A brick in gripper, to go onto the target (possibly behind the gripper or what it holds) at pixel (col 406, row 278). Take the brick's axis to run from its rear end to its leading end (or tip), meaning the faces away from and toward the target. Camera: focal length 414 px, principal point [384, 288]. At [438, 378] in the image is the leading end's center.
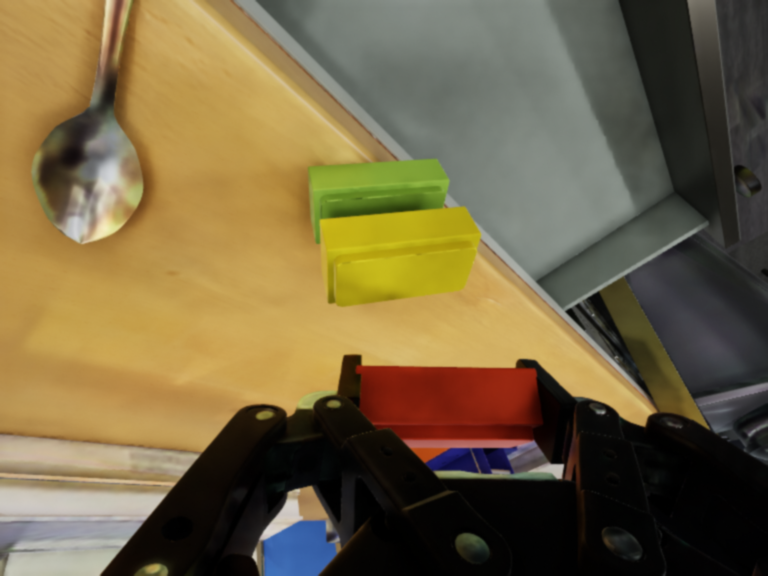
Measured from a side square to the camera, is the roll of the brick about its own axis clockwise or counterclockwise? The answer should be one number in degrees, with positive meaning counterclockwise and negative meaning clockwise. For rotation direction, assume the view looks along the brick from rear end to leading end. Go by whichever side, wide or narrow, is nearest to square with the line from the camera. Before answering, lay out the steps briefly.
Across its leading end, its midline runs from [355, 376] to [519, 379]
Square to the camera, that would run from [356, 381] to [524, 374]
So it's rolled about 12° clockwise
Final answer: -12

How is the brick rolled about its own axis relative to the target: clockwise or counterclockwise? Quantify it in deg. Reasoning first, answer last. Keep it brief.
Across its leading end, its midline runs from [355, 376] to [519, 379]
Matched to the target, that would run from [355, 375] to [518, 380]
So it's rolled about 2° counterclockwise
Final answer: Counterclockwise, 2°

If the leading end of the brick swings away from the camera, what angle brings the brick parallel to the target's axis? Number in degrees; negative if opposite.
10

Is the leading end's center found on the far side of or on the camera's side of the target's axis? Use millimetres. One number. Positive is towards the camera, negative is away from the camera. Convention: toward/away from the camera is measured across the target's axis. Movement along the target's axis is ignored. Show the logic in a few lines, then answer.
Leading end at [438, 378], target at [406, 278]
Gap along the axis ≈ 38.9 mm
Pushed straight on, it lands at [410, 300]
Its miss has a component of 22.3 px away from the camera
Scale that way ≈ 1.43 px/mm
Offset = 22.3 / 1.43 = 15.6 mm
Final answer: -15.6

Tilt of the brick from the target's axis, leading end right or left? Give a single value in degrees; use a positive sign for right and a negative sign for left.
17

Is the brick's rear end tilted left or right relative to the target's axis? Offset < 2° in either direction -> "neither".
Left

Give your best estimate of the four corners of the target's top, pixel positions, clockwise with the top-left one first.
[335, 263], [479, 247], [464, 290], [335, 308]

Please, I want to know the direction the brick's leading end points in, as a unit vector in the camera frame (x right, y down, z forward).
[0.00, -0.89, 0.45]
